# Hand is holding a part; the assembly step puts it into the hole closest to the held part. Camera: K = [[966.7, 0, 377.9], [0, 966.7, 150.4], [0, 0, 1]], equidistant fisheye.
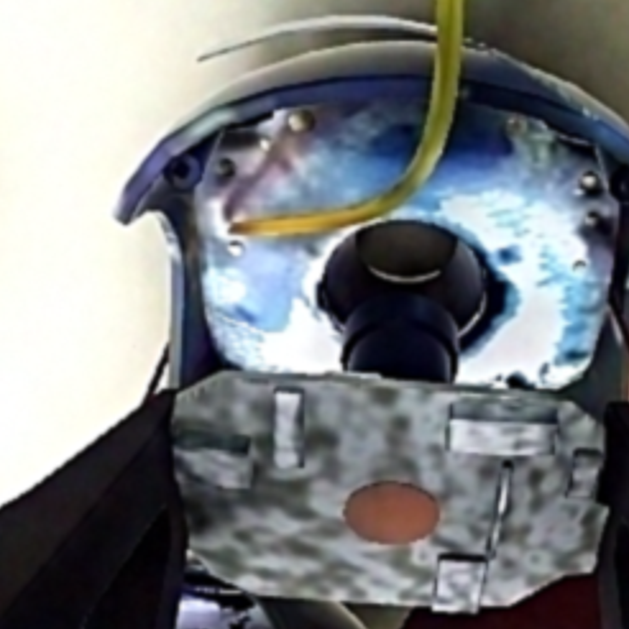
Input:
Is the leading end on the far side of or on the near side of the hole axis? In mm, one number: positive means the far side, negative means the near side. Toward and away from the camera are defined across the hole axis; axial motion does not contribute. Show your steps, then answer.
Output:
Leading end at [401, 335], hole at [403, 290]
Gap along the axis ≈ 6.2 mm
Pushed straight in, it lands at [402, 310]
Its miss has a component of 19.6 px to the far side
Scale that way ≈ 5.56 px/mm
Offset = 19.6 / 5.56 = 3.5 mm
=> 3.5
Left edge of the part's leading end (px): [343, 332]
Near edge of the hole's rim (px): [407, 219]
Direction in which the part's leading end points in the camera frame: [0.05, -0.46, 0.88]
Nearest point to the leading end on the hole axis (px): [402, 315]
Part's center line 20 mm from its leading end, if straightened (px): [396, 432]
